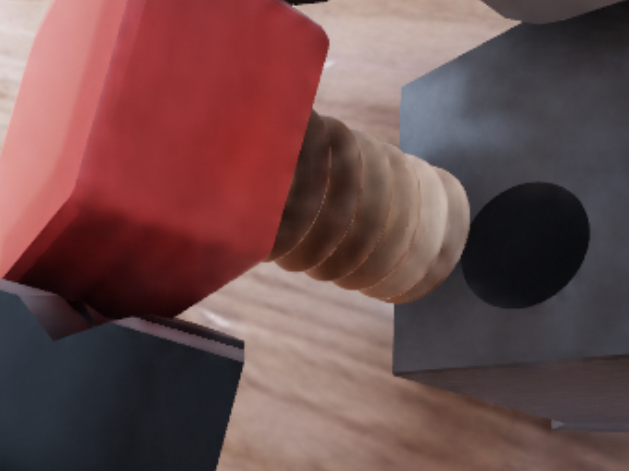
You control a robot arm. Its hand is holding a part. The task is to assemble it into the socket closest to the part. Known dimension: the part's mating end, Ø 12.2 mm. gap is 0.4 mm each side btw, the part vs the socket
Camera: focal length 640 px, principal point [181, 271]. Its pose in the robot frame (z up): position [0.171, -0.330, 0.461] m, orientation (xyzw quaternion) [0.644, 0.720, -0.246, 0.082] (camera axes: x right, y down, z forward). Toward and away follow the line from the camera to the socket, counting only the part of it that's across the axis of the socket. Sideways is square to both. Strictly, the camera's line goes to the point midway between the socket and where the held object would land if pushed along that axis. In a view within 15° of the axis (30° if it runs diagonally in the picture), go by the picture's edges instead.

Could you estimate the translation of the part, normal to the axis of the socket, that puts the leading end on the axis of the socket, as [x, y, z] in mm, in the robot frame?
[-3.8, 0.1, -0.1]

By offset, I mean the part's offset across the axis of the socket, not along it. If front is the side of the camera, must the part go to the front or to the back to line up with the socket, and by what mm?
To the back, 2 mm.

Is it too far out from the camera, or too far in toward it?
Too far in toward the camera, 2 mm.

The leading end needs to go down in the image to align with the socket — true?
no

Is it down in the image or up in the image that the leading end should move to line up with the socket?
up

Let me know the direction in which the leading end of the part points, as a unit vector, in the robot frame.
[0.01, 0.56, -0.83]

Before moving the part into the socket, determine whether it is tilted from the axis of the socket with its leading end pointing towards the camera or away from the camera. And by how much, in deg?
0 deg

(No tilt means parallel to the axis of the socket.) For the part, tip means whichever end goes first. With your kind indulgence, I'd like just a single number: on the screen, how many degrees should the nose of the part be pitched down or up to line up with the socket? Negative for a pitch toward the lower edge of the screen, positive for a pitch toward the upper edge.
-2°

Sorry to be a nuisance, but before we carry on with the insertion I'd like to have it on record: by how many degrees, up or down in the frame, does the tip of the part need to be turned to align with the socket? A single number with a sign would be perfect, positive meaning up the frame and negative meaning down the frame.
-2°

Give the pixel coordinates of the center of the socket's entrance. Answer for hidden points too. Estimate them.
[519, 244]

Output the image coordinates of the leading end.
[415, 237]

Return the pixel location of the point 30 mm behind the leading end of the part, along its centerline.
[98, 113]

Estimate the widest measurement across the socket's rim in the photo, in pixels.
140 px

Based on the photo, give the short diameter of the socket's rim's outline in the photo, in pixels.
114 px

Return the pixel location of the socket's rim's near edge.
[578, 269]

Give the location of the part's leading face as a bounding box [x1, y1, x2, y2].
[362, 170, 478, 306]

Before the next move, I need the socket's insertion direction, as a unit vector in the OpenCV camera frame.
[0.84, 0.27, 0.47]

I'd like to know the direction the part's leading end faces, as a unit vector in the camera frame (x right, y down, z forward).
[0.85, 0.25, 0.46]

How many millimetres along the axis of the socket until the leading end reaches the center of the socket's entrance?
15 mm

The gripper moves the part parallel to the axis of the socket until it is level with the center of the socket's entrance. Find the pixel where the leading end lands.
[517, 282]

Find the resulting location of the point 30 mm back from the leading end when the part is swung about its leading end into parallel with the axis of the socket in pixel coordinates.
[103, 102]
